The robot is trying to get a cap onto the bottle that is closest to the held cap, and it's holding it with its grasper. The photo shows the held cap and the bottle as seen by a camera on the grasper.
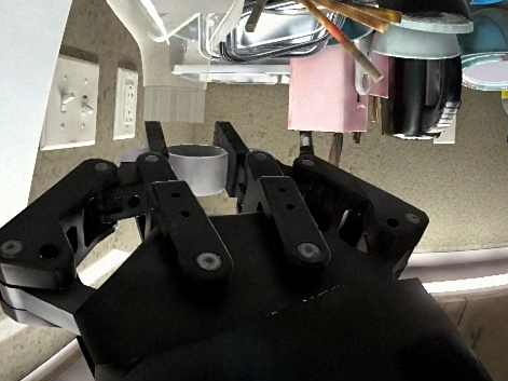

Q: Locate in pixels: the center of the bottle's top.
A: (172, 121)
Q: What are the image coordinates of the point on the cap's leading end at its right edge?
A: (228, 151)
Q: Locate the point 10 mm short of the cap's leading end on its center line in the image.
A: (193, 171)
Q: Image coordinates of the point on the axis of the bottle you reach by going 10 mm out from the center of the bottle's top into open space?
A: (171, 145)
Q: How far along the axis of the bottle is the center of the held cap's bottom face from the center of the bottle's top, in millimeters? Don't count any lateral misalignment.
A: 12.7 mm
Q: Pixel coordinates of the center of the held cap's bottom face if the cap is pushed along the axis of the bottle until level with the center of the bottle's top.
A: (196, 121)
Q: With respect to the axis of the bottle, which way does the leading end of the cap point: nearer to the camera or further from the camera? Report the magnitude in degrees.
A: Nearer, 5.3°
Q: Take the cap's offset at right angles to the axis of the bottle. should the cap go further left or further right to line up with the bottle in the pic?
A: further left
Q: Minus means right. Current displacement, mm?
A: -10.0 mm
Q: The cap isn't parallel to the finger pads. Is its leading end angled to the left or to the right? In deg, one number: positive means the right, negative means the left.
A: +0.4
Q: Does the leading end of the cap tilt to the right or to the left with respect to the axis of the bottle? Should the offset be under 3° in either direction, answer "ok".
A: ok
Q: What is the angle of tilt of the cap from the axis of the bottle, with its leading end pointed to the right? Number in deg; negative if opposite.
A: -1.2
